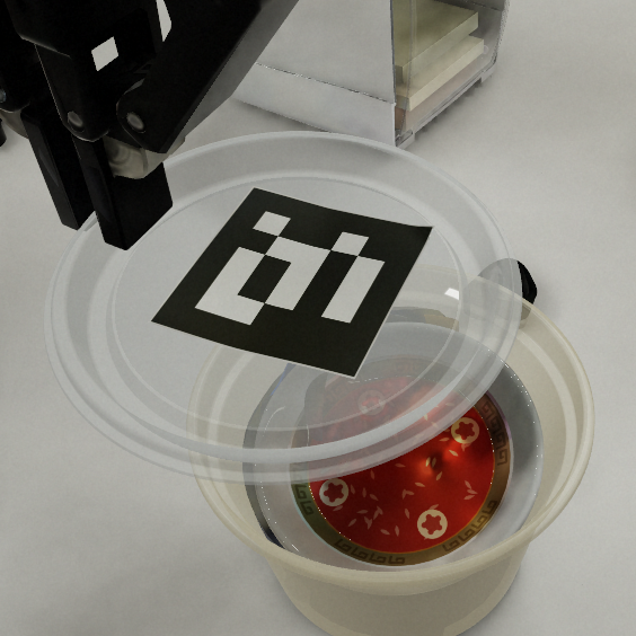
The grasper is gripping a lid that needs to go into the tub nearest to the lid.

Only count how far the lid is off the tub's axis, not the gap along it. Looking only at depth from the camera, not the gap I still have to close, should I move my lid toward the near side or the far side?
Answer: Toward the near side.
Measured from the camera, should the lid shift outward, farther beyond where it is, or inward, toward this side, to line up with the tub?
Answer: Inward
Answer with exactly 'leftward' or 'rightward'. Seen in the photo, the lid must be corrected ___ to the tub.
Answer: rightward
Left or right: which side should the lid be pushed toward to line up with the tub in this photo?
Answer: right
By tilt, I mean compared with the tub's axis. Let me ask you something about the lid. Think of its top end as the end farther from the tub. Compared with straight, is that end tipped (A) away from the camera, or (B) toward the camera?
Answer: B
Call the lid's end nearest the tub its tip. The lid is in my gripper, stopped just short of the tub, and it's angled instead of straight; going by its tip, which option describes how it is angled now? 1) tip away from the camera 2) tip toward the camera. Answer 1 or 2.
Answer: 1
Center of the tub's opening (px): [391, 394]
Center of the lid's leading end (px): [291, 296]
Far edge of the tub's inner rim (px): [372, 267]
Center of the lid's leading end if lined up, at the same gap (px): [388, 321]
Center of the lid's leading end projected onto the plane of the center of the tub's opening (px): [303, 370]
